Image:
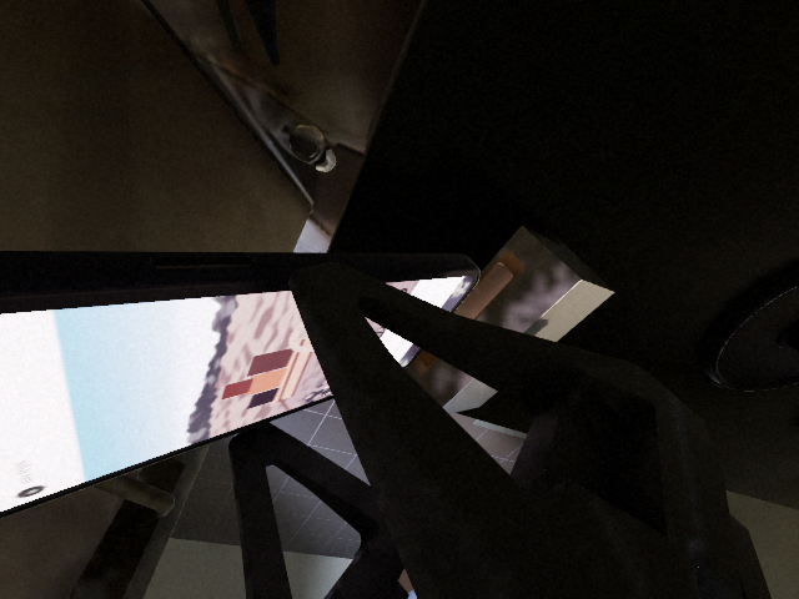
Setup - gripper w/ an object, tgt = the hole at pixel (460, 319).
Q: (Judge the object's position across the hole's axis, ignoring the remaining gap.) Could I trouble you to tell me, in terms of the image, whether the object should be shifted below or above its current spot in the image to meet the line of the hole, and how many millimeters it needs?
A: Above, 1.6 mm
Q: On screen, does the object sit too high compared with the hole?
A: No
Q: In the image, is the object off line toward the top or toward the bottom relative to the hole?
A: Toward the bottom
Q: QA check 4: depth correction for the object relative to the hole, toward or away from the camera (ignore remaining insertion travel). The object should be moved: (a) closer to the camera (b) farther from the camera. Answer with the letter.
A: b
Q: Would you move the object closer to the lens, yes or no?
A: No
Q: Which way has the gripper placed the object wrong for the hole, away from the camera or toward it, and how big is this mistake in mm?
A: Toward the camera, 12.7 mm.
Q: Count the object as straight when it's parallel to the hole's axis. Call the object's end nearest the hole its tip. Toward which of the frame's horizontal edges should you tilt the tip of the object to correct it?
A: Toward the bottom edge
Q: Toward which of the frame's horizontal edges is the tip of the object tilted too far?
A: Toward the top edge
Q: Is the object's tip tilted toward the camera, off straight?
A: No.
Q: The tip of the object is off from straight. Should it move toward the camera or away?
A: toward
